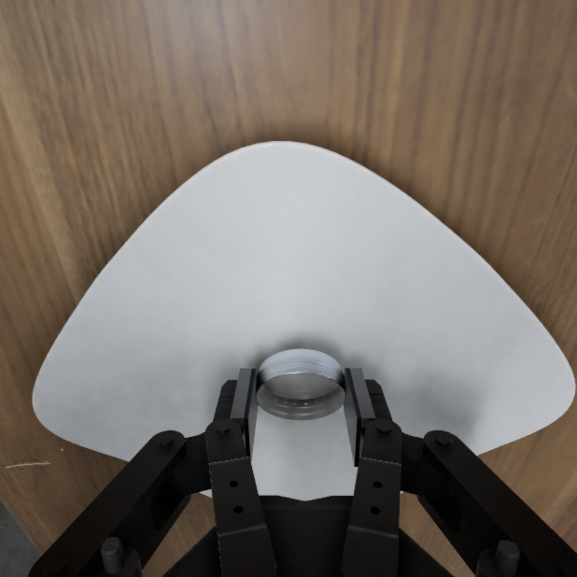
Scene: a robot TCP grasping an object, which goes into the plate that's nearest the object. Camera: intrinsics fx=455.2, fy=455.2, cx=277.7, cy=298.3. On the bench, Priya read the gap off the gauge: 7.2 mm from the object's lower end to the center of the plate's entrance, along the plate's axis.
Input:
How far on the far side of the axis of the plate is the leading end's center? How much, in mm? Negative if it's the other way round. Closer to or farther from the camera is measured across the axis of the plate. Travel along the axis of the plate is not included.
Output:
-21
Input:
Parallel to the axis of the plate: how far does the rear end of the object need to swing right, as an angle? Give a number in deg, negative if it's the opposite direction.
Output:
0
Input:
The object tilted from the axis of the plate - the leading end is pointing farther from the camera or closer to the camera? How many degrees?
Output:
9 degrees closer
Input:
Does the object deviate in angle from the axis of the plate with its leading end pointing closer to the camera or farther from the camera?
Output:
closer
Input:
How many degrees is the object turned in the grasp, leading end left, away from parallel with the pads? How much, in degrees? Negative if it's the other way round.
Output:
0
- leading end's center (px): x=300, y=372
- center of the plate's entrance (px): x=297, y=391
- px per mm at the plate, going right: 2.1
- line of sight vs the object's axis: 56 degrees
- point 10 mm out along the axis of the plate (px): x=297, y=407
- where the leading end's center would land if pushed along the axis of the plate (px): x=300, y=361
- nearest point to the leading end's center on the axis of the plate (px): x=297, y=403
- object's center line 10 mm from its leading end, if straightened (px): x=300, y=390
